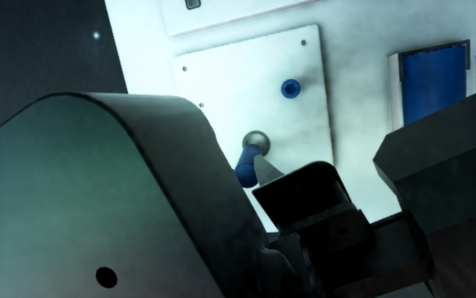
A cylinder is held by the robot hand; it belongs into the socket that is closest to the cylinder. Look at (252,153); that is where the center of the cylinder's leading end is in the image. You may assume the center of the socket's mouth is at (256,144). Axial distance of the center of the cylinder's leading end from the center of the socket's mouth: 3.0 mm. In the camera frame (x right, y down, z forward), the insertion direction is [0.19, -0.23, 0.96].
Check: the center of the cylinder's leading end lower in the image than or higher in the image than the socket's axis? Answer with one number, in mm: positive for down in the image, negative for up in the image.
7

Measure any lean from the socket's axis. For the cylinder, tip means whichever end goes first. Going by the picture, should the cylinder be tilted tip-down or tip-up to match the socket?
tip-down

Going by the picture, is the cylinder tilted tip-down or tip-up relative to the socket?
tip-up

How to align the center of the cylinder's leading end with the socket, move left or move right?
right

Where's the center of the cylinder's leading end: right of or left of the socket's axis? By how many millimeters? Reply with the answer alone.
2 mm left

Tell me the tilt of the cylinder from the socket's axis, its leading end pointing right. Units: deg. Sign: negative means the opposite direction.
-4

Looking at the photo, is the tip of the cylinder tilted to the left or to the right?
To the left.
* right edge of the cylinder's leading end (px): (262,153)
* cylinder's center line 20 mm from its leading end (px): (250,161)
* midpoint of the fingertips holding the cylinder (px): (246,170)
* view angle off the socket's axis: 14°
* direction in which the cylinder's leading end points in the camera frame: [0.12, -0.26, 0.96]
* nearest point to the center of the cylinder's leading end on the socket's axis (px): (255,145)
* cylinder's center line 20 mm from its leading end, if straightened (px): (248,160)
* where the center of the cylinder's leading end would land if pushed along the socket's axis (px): (253,152)
